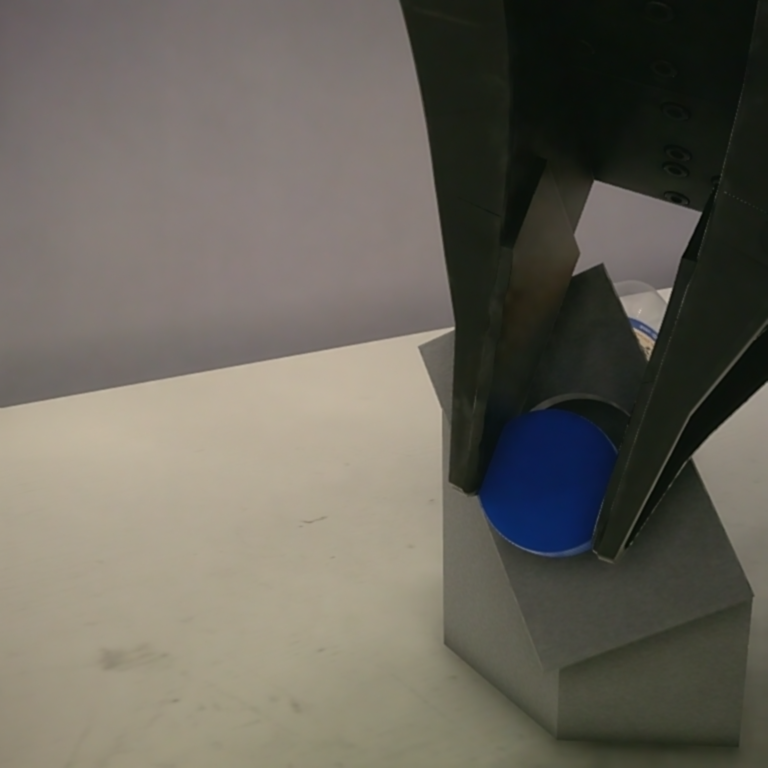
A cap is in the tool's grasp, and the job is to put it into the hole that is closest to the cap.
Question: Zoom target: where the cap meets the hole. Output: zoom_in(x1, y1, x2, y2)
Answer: zoom_in(330, 350, 710, 730)
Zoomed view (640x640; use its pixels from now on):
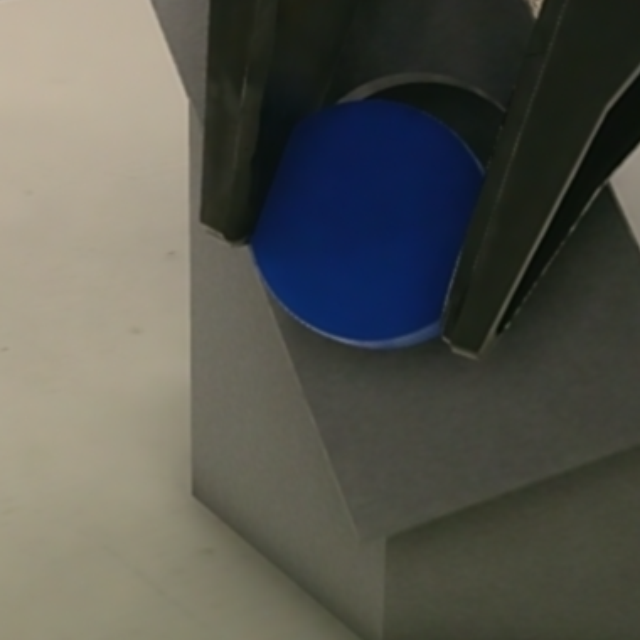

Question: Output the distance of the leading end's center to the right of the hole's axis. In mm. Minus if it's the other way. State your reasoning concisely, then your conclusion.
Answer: Leading end at (380, 229), hole at (414, 192)
Gap along the axis ≈ 12.3 mm
Pushed straight in, it lands at (394, 237)
Its miss has a component of 21.8 px left
Scale that way ≈ 7.34 px/mm
Offset = 21.8 / 7.34 = 3.0 mm
Final answer: -3.0

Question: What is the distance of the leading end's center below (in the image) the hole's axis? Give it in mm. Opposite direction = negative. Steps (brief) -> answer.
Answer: Leading end at (380, 229), hole at (414, 192)
Gap along the axis ≈ 12.3 mm
Pushed straight in, it lands at (394, 237)
Its miss has a component of 44.9 px toward the bottom of the picture
Scale that way ≈ 7.29 px/mm
Offset = 44.9 / 7.29 = 6.2 mm
Final answer: 6.2

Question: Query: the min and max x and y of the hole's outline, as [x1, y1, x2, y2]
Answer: [295, 73, 539, 314]

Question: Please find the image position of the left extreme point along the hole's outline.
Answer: (294, 196)

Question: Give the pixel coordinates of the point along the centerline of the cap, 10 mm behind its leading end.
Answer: (368, 219)

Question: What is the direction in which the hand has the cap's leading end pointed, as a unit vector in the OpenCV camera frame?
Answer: [0.31, 0.21, 0.93]

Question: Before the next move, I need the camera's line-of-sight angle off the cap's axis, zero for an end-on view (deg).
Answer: 11°
